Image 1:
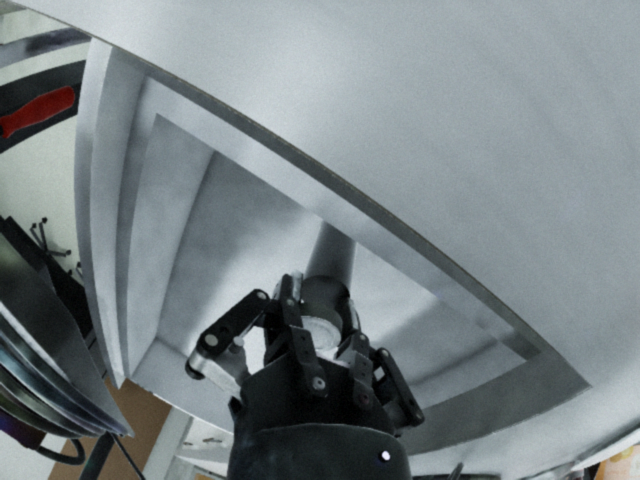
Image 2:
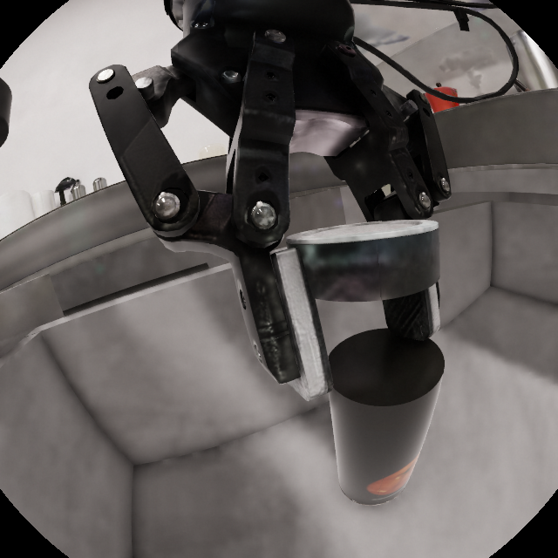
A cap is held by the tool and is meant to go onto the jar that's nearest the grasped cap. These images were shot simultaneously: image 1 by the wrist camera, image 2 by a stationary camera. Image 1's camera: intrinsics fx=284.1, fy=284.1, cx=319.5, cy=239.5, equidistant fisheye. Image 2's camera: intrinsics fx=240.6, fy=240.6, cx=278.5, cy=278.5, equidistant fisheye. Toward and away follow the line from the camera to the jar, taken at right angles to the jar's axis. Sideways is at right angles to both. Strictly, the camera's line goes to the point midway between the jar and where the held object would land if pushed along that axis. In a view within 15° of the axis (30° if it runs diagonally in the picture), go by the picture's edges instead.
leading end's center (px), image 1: (313, 321)
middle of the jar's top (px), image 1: (324, 294)
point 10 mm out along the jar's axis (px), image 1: (321, 304)
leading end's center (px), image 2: (366, 274)
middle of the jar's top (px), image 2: (385, 359)
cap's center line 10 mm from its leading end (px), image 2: (362, 237)
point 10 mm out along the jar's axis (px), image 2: (385, 334)
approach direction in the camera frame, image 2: [0.21, 0.94, 0.28]
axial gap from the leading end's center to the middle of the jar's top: 30.3 mm
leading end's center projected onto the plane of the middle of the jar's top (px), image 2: (371, 362)
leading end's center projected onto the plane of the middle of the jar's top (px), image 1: (320, 290)
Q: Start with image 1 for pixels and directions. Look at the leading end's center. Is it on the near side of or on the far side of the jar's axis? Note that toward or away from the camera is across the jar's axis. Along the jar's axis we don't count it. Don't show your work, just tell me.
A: near side
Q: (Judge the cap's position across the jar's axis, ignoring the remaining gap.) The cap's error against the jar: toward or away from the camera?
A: Toward
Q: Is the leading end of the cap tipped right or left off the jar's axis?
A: left
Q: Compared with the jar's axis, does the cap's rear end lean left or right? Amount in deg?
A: right, 4°
